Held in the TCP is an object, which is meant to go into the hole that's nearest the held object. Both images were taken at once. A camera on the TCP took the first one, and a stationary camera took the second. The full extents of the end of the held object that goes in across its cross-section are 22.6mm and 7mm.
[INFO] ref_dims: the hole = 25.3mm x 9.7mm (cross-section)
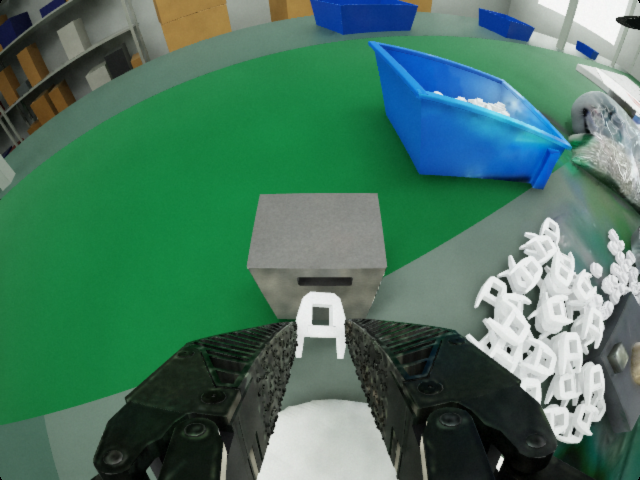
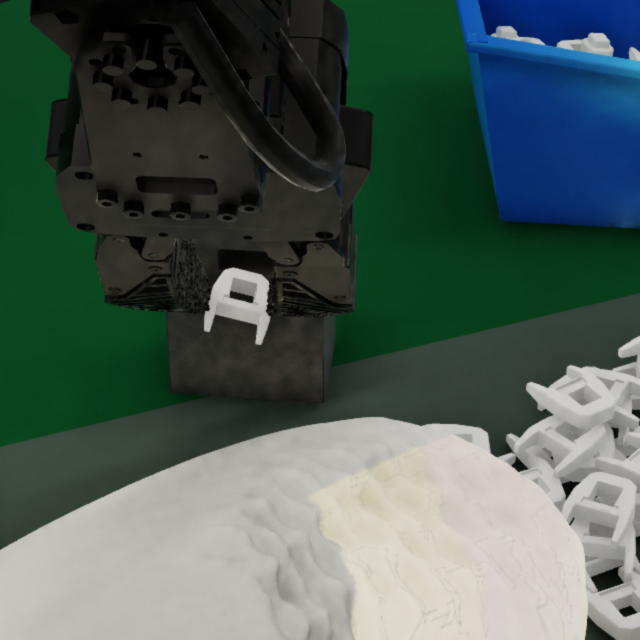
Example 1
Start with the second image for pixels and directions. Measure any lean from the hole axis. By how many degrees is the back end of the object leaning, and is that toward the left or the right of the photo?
2°, toward the right.
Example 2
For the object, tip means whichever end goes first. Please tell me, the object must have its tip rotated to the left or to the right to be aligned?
To the right.
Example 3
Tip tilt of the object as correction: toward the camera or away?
As correction, the tip should be tilted 7° away from the camera.
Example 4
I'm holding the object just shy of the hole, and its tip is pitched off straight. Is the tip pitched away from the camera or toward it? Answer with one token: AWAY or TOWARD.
TOWARD
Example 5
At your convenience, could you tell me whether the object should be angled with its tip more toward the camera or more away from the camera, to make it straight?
Away
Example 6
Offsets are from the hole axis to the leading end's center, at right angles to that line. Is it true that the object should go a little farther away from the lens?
No
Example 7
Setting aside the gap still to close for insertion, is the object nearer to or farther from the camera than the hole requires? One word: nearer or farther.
farther
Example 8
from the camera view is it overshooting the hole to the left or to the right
to the left
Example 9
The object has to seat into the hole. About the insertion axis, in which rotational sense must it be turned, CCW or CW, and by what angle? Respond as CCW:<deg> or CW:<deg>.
CCW:15
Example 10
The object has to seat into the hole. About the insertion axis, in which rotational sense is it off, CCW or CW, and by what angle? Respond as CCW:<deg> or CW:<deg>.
CW:15
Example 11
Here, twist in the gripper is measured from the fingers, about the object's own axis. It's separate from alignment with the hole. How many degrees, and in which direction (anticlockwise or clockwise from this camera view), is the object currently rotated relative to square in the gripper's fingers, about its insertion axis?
14°, clockwise
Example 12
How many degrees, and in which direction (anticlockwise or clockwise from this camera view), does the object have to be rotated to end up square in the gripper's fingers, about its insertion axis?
14°, anticlockwise
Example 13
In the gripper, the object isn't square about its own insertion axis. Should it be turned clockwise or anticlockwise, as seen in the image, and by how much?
anticlockwise, 14°
